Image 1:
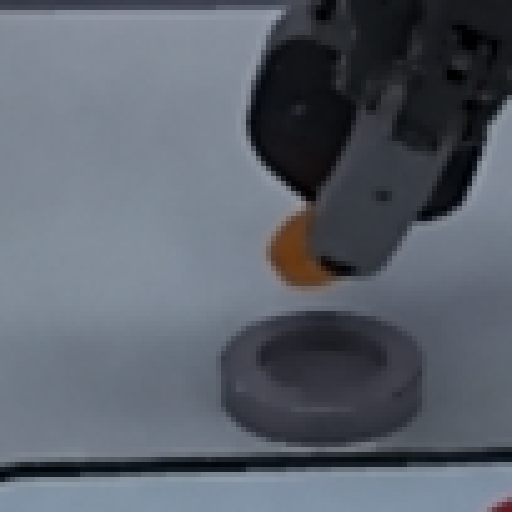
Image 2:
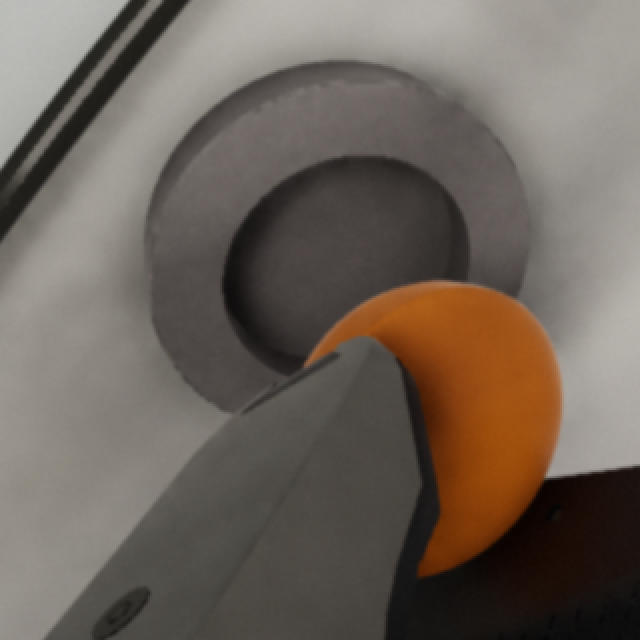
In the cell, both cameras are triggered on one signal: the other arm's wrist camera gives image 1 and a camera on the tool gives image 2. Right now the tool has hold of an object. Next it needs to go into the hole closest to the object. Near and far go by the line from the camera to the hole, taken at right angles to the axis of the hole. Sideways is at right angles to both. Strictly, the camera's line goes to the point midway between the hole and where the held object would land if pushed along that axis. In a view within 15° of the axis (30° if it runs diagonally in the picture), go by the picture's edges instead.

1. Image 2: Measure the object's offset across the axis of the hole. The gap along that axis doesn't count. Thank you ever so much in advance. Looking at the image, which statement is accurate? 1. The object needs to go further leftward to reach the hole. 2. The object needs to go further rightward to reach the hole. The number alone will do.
2

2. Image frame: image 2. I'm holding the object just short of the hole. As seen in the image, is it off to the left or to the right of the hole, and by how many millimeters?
To the left, 2.3 mm

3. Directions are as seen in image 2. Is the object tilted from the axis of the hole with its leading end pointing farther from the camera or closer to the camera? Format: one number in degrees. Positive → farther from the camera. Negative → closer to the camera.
8

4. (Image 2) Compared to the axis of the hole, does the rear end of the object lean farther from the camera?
No

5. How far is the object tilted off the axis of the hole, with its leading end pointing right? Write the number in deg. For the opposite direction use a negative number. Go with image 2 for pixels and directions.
-19

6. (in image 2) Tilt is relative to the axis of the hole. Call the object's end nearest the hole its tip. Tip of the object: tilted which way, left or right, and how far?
19° to the left

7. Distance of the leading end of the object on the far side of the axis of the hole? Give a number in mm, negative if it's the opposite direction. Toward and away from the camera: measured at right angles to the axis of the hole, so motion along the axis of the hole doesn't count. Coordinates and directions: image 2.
0.6

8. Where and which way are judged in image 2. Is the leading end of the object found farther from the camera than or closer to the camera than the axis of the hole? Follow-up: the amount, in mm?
0.6 mm farther
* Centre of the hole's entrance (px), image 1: x=321, y=358
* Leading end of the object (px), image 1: x=332, y=255
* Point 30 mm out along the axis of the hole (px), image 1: x=322, y=249
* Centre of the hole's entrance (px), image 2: x=351, y=277
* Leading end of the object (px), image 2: x=410, y=420
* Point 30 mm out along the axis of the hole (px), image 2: x=433, y=414
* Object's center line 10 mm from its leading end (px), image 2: x=470, y=453
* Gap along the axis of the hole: 28.5 mm
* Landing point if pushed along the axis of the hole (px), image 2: x=338, y=289
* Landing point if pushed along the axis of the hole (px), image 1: x=330, y=358
